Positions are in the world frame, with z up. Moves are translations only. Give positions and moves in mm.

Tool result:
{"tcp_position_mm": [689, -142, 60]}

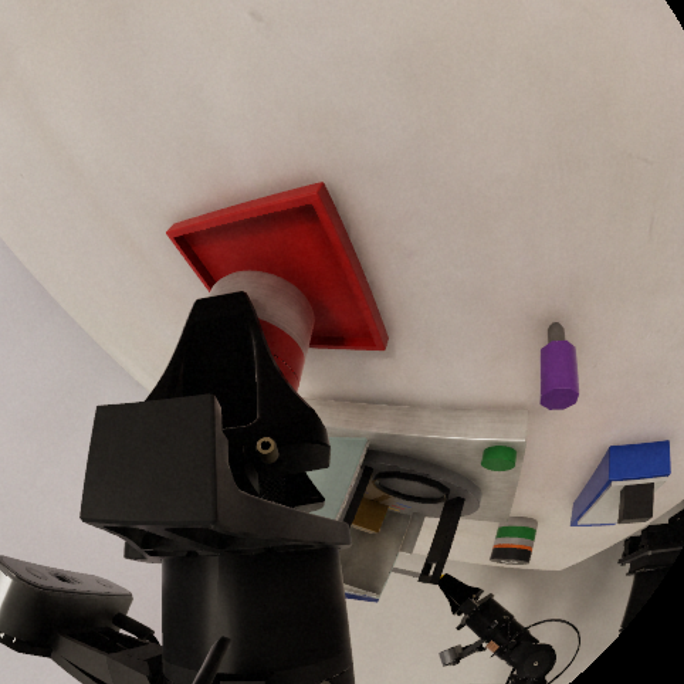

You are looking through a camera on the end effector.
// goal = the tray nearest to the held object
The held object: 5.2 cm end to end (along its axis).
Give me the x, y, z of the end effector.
[689, -142, 60]
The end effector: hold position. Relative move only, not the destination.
[0, 0, 0]
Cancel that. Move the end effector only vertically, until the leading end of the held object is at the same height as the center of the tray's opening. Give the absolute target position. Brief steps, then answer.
Now at [689, -142, 60]
Move by [0, 0, -8]
x: 689 + 0 = 689
y: -142 + 0 = -142
z: 60 - 8 = 52
Answer: [689, -142, 52]
